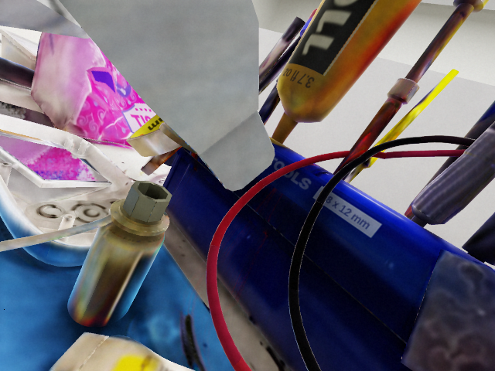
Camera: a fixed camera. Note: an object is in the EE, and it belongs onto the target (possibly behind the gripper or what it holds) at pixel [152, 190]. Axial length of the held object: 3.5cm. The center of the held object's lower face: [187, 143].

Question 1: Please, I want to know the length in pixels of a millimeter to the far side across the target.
1.3
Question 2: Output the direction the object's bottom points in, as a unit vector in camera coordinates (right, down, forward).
[-0.55, 0.82, 0.18]
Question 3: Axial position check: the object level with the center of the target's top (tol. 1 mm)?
No
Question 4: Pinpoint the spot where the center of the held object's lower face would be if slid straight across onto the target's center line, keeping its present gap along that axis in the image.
[177, 139]
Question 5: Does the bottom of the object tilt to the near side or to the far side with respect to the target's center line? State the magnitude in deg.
Near side, 2°
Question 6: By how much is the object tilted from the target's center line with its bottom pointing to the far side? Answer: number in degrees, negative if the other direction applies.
-2
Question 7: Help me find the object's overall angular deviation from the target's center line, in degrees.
5°
